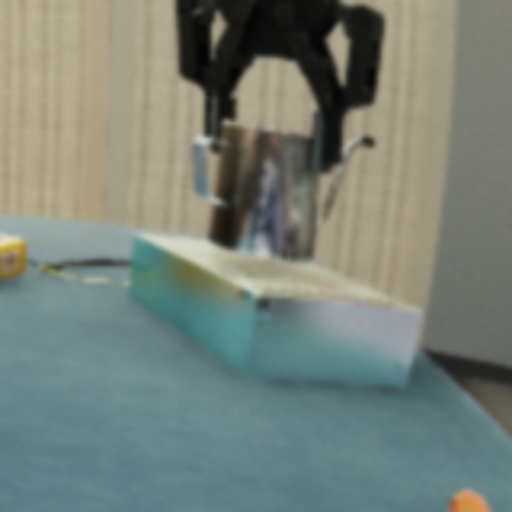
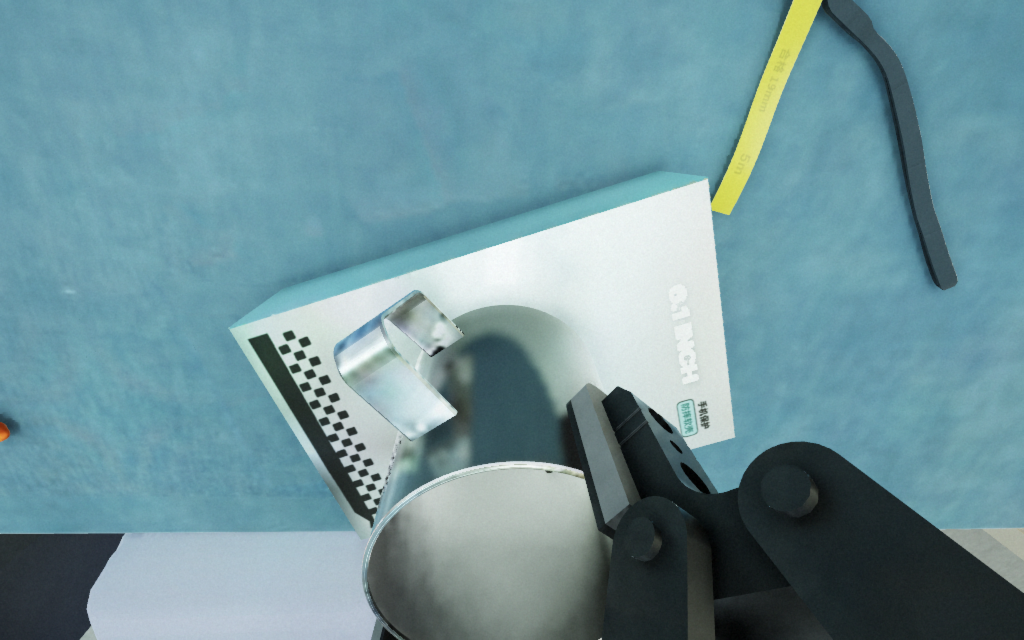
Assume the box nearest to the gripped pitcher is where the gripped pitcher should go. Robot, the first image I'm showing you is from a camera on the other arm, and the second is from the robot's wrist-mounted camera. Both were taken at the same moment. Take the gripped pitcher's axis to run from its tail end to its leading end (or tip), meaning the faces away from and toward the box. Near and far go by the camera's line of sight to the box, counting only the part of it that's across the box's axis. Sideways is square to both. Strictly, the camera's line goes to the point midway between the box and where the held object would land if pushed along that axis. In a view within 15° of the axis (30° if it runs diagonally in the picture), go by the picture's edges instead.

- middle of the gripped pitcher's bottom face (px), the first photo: (260, 250)
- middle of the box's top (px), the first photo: (268, 266)
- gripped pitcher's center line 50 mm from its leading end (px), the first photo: (268, 173)
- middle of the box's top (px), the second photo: (506, 388)
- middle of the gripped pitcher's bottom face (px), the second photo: (505, 387)
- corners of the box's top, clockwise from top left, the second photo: (224, 328), (709, 175), (737, 438), (360, 541)
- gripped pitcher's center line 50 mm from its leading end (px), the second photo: (510, 482)
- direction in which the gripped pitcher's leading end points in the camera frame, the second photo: [-0.04, -0.39, 0.92]
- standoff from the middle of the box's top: 9.9 mm
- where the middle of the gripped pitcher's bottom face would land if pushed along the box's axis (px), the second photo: (504, 374)
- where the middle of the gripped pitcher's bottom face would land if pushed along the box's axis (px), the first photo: (258, 265)
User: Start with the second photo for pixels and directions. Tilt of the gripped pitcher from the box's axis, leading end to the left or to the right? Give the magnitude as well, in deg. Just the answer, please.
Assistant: right, 1 deg
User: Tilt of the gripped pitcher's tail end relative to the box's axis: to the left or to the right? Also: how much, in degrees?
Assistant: left, 1 deg
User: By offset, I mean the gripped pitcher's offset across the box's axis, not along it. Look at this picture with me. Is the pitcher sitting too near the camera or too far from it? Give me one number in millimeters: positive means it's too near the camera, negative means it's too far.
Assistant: +6.8 mm
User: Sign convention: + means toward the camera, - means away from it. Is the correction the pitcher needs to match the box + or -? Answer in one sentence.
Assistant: The correction is -.
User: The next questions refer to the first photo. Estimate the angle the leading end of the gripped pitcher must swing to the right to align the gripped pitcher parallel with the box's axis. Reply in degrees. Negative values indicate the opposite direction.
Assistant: 1
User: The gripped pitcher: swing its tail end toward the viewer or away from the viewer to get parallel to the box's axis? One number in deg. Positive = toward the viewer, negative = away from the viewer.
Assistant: -1
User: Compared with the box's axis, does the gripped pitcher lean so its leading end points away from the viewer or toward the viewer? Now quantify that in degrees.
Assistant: away, 1 deg
